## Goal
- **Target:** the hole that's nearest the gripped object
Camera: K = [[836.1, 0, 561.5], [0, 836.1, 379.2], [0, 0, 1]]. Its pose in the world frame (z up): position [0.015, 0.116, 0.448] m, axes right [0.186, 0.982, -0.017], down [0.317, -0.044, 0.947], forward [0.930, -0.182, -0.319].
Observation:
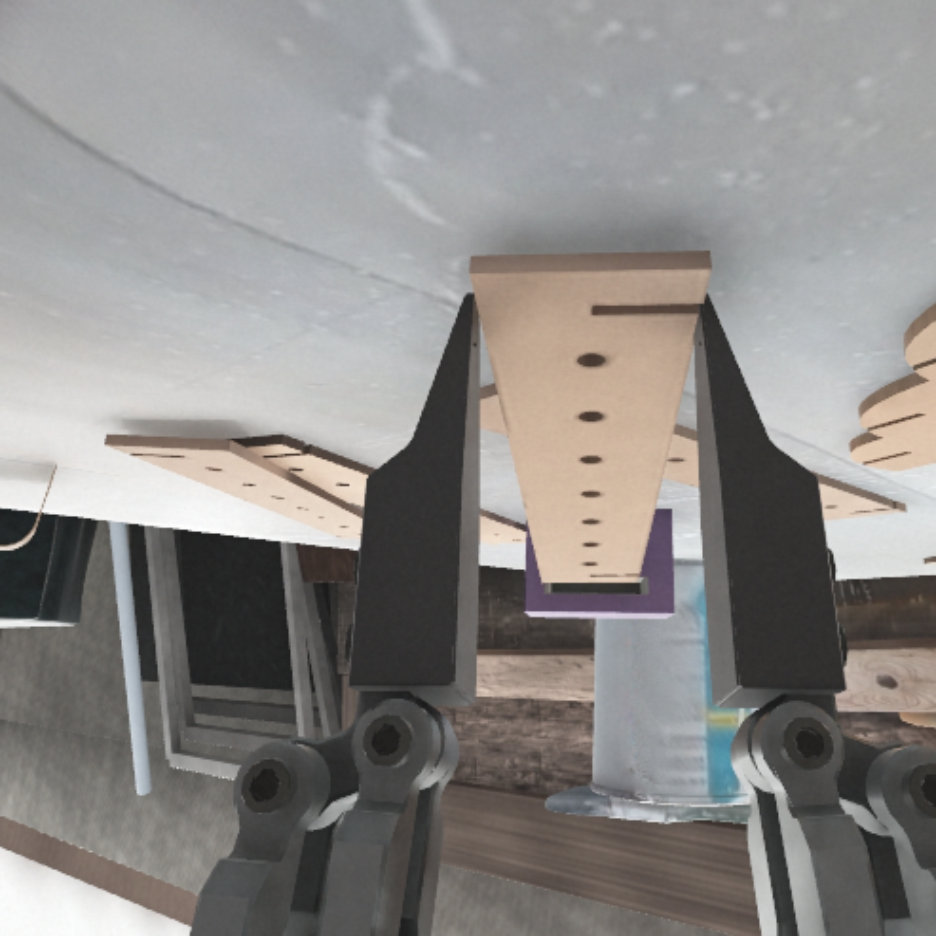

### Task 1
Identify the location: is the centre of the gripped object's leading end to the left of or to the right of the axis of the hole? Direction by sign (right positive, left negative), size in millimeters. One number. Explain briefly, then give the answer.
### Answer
Leading end at (590, 578), hole at (596, 585)
Gap along the axis ≈ 32.3 mm
Pushed straight in, it lands at (589, 586)
Its miss has a component of 6.3 px left
Scale that way ≈ 2.56 px/mm
Offset = 6.3 / 2.56 = 2.5 mm
Answer: -2.5
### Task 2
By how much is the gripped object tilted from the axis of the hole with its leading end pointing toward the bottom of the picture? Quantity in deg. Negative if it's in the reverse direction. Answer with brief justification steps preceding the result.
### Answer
Leading end at (590, 578)
50 mm back along its center line: (589, 540)
If it were straight, that would be at (590, 562)
The difference has a component of 21.7 px toward the top of the picture
At about 3.39 px/mm, that's 21.7 / 3.39 = 6.4 mm
Its rear end leans asin(6.4 / 50) = 7° that way, so its leading end points toward the bottom of the picture
Answer: 7
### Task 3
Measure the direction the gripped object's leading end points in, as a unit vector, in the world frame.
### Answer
[0.98, -0.15, 0.13]
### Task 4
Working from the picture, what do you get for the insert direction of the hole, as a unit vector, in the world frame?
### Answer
[0.99, -0.16, 0.00]
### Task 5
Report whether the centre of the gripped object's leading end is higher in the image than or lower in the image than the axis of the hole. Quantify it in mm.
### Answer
0.4 mm lower
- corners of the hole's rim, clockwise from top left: (548, 576), (644, 577), (644, 594), (548, 592)
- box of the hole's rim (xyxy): [548, 576, 644, 594]
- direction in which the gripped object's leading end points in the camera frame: [0.03, 0.44, 0.90]
